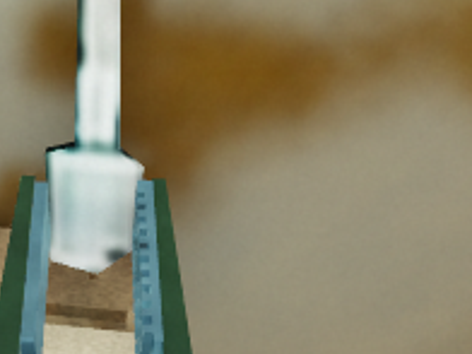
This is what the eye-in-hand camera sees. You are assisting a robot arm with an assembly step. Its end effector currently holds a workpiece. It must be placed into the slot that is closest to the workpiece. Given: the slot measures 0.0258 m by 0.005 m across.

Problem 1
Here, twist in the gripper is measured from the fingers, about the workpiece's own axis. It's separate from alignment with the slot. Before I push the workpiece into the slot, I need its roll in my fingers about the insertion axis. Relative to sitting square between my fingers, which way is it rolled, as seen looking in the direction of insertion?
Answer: Clockwise
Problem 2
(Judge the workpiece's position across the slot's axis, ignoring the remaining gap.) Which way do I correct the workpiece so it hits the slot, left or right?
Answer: left
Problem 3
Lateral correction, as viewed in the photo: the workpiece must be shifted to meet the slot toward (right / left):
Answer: Left
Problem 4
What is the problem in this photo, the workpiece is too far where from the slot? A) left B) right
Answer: B
